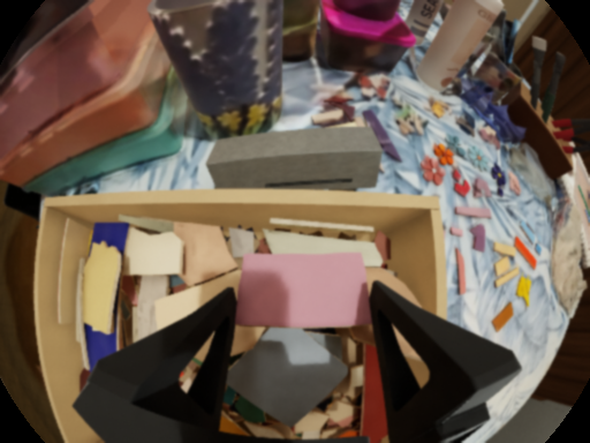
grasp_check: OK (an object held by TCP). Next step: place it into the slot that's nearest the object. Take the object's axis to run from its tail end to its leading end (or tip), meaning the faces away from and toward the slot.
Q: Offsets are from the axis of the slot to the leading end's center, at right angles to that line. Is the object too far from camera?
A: No
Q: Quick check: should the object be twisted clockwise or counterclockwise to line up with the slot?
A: counterclockwise
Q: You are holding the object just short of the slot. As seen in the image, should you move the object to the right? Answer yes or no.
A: Yes
